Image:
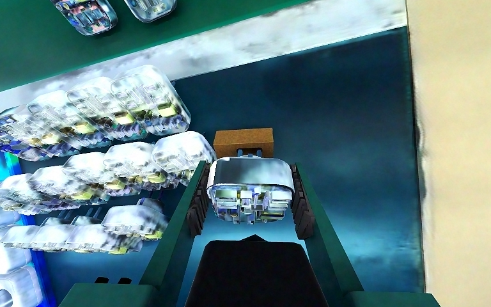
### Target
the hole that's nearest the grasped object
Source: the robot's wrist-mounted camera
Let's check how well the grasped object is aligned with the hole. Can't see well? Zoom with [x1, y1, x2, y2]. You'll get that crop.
[190, 120, 300, 230]
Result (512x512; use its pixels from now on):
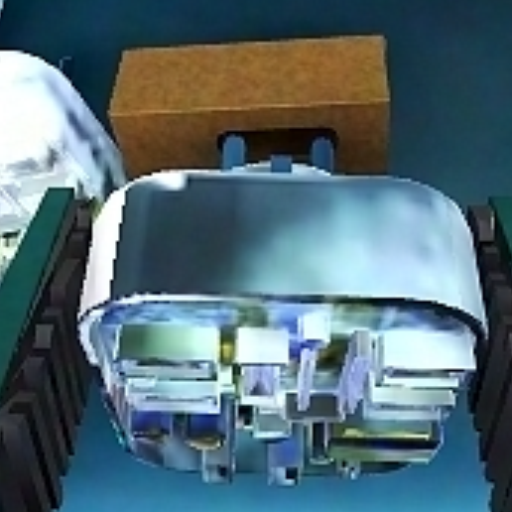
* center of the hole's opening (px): (277, 142)
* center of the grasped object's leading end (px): (278, 139)
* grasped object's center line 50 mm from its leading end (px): (275, 358)
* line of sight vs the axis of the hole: 45°
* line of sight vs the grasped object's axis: 51°
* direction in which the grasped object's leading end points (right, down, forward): [0.02, -0.79, 0.61]
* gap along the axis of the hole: 1.1 mm
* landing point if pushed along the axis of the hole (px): (278, 135)
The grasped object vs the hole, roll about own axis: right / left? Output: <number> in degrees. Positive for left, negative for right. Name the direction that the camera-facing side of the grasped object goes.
-7
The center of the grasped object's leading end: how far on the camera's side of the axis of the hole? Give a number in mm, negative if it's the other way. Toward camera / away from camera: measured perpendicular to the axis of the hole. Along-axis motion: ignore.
2.2
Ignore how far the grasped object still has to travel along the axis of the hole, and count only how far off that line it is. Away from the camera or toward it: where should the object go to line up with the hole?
Away from it
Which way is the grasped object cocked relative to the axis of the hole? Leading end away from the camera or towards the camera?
towards
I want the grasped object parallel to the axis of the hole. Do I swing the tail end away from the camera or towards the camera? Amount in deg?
towards, 7°
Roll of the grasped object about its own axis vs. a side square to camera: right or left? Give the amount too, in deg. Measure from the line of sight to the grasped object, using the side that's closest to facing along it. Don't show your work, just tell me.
right, 2°
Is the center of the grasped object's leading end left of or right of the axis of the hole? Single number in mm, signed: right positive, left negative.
0.2
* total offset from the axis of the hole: 2.2 mm
